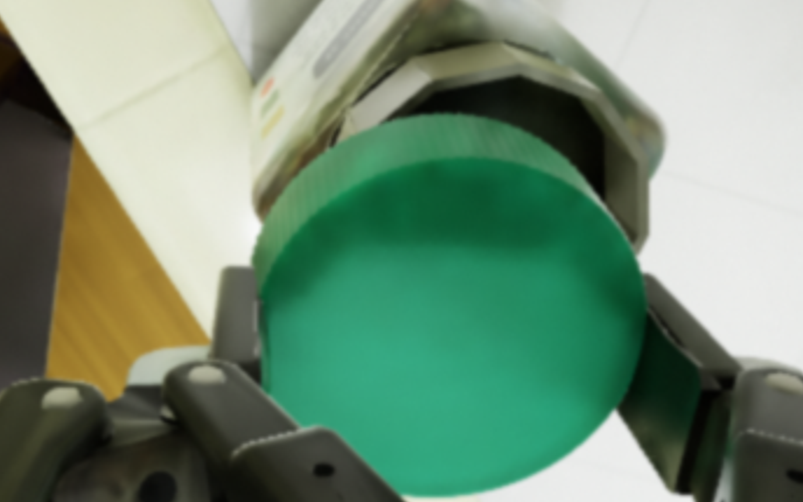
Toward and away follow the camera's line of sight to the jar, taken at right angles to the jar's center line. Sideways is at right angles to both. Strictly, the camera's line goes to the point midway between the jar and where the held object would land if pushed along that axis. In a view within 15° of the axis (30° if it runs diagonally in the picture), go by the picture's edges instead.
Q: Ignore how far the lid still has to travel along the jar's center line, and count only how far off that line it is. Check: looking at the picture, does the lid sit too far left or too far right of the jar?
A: Too far left
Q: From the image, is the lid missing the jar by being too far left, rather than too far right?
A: Yes
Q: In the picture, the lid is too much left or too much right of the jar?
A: Too much left
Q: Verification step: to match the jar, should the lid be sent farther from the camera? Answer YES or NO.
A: NO
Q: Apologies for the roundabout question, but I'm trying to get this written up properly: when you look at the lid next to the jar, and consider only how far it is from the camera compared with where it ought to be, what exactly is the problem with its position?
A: It's too far from the camera
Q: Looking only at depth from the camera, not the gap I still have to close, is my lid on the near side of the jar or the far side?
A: It's on the far side.
